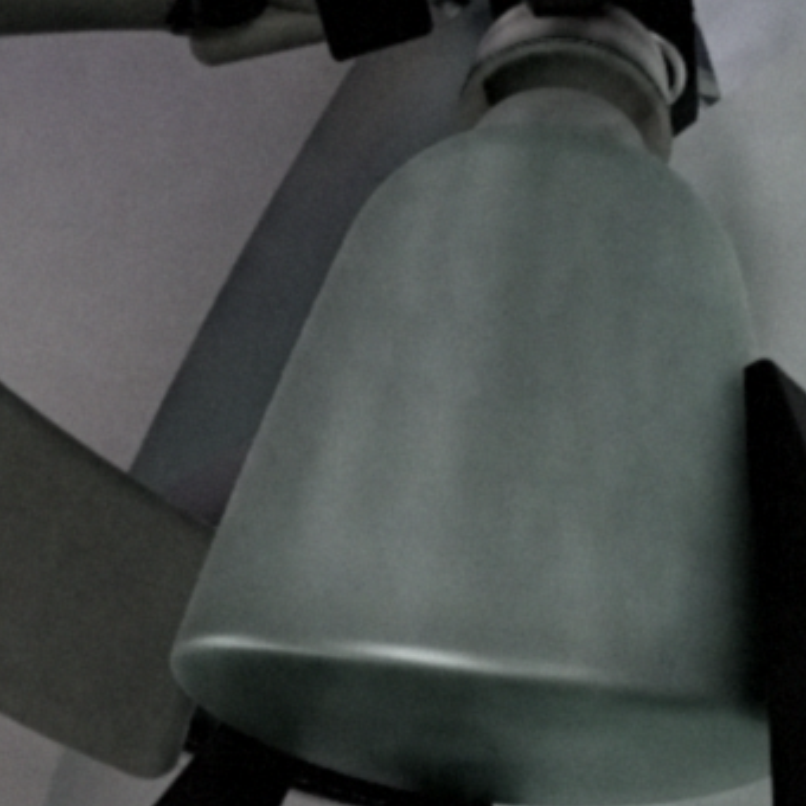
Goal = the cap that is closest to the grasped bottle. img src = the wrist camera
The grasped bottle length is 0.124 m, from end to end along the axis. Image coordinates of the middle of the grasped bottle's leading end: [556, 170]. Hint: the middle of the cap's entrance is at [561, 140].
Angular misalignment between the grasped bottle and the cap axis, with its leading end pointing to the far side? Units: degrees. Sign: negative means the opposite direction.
3
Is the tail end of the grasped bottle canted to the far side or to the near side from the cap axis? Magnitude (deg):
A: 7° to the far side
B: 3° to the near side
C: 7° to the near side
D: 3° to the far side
B
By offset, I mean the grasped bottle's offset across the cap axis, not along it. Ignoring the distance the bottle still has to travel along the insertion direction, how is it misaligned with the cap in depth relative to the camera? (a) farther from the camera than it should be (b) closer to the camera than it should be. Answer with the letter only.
a
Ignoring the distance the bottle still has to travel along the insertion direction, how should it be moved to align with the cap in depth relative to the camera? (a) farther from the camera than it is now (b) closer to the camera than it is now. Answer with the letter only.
b
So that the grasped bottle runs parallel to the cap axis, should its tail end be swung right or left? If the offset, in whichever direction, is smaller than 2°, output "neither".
neither
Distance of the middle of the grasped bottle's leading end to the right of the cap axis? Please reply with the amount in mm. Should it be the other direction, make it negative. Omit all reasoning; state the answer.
-0.3
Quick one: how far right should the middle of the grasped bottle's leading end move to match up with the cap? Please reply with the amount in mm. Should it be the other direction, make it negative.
0.3
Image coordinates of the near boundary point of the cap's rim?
[573, 50]
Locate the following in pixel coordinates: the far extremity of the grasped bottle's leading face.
[547, 242]
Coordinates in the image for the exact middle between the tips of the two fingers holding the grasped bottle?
[556, 473]
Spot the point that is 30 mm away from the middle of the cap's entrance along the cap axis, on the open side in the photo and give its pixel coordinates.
[550, 224]
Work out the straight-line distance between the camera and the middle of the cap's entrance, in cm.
17.4 cm
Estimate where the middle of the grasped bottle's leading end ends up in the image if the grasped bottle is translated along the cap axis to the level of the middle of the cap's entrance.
[559, 152]
